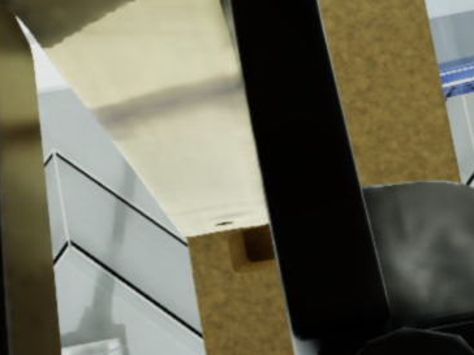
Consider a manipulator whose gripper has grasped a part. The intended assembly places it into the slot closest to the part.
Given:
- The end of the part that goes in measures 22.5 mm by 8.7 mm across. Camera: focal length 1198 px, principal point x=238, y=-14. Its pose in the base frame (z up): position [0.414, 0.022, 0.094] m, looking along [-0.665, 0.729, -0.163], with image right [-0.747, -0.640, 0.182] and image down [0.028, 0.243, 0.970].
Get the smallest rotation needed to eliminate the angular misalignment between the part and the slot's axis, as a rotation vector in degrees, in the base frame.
[-6, -7, 6]
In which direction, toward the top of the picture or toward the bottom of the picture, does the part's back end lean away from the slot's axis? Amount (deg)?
up, 10 deg
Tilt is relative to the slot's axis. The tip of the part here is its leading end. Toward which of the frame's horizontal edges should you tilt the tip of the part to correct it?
Toward the top edge
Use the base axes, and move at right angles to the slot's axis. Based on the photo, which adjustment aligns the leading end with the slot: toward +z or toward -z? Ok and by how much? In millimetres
+z, 11.0 mm
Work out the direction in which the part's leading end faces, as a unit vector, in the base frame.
[-0.65, 0.74, 0.15]
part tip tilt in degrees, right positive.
-4
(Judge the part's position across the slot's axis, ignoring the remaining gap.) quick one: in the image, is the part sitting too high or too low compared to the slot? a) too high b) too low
a
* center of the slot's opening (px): x=276, y=245
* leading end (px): x=225, y=214
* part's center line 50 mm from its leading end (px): x=212, y=181
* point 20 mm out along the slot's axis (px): x=269, y=250
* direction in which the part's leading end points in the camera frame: [0.04, 0.31, 0.95]
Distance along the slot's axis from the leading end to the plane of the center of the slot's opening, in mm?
Hard to tell when looking along the axis: roughly 20 to 54 mm. A side view would settle it.
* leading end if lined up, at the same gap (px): x=265, y=253
